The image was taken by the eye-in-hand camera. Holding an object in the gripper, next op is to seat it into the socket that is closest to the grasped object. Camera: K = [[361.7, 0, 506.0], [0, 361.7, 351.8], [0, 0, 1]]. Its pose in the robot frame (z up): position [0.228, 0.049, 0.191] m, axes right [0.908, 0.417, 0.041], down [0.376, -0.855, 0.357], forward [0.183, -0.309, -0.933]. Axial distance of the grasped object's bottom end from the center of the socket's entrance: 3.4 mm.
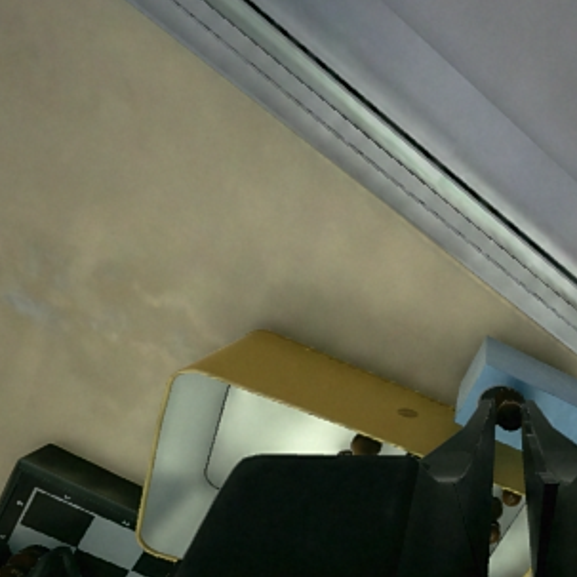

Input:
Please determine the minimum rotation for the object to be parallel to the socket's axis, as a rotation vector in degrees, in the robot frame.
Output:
[16, 8, 0]
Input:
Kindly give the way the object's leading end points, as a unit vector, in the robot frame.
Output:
[0.13, -0.28, -0.95]
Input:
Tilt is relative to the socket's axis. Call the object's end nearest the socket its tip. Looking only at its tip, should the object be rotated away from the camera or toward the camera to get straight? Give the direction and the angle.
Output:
Toward the camera, 18°
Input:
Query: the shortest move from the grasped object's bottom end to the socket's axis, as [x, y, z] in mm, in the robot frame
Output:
[-2.6, -3.7, 0.0]
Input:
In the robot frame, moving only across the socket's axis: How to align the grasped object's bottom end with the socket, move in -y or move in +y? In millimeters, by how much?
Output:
-y, 3.7 mm
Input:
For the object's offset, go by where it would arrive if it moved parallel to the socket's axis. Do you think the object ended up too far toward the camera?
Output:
Yes
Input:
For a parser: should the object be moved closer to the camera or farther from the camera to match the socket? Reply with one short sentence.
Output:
It should be moved farther from the camera.
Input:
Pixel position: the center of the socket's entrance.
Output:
(499, 406)
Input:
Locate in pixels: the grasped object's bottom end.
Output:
(508, 405)
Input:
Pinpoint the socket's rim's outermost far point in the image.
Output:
(500, 424)
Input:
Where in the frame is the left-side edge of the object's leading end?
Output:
(491, 406)
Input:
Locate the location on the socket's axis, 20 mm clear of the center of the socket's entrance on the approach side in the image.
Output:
(500, 429)
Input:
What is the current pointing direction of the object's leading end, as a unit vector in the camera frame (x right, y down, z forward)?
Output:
[-0.04, -0.05, 1.00]
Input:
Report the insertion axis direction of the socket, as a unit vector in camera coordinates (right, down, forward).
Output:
[-0.04, -0.36, 0.93]
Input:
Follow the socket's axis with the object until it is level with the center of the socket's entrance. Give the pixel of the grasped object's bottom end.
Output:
(507, 401)
